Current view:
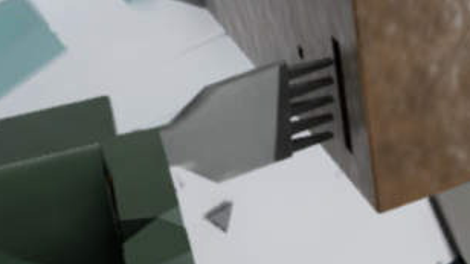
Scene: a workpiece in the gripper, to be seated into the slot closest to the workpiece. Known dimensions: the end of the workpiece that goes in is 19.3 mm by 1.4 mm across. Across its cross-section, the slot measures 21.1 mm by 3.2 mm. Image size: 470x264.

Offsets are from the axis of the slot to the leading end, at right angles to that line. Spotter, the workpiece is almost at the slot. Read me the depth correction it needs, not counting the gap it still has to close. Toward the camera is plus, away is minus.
+3.1 mm
